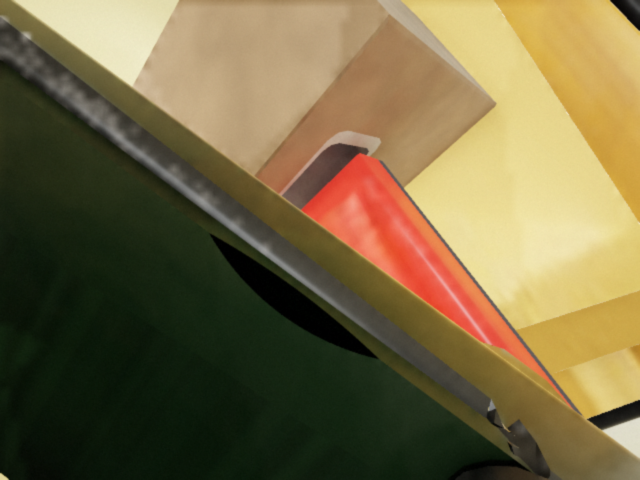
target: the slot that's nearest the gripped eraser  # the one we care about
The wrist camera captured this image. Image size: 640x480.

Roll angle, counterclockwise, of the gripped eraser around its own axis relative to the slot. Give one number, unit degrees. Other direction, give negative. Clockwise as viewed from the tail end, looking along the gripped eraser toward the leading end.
-3
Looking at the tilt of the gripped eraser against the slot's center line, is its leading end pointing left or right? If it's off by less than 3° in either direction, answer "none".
none
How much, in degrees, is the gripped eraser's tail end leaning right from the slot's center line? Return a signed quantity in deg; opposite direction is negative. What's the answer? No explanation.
-1
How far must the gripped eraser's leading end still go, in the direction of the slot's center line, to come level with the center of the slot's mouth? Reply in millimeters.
5.7 mm
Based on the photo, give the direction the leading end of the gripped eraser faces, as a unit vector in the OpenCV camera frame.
[-0.52, -0.79, 0.34]
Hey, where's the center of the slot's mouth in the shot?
(296, 205)
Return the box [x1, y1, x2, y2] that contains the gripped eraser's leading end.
[246, 151, 380, 262]
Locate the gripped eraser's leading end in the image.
(312, 212)
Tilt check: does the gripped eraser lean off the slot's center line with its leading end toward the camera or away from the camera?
Away
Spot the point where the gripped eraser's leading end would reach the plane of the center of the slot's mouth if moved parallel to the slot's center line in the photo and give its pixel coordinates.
(303, 200)
